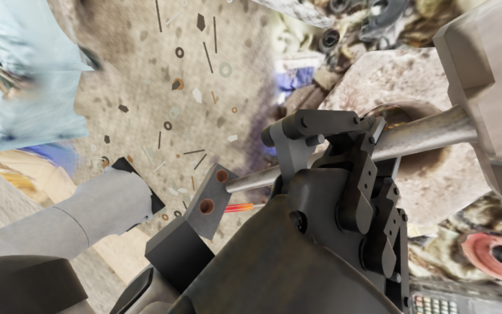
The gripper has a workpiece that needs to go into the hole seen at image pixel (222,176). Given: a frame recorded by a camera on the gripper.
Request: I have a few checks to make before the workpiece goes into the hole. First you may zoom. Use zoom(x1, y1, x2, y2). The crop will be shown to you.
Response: zoom(200, 130, 300, 230)
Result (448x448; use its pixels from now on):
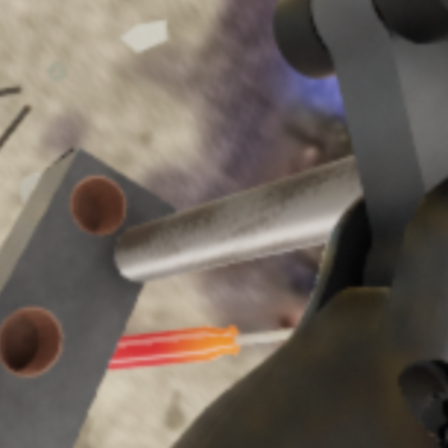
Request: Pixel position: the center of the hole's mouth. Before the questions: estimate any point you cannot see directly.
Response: (98, 205)
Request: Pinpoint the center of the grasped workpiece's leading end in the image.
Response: (136, 255)
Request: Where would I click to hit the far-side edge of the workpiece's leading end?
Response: (156, 246)
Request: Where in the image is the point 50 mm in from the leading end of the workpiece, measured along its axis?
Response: (218, 232)
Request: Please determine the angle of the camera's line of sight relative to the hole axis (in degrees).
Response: 25.2 degrees
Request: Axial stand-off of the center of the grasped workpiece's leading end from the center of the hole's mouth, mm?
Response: Unclear from this far: about 0 to 23 mm. A closer look would help.
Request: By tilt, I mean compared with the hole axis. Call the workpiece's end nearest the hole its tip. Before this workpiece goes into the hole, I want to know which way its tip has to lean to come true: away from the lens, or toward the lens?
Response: Away from the lens
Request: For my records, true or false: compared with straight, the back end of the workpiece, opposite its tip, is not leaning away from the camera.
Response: False
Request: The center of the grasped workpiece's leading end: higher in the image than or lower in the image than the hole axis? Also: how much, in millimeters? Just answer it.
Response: Lower, 24 mm
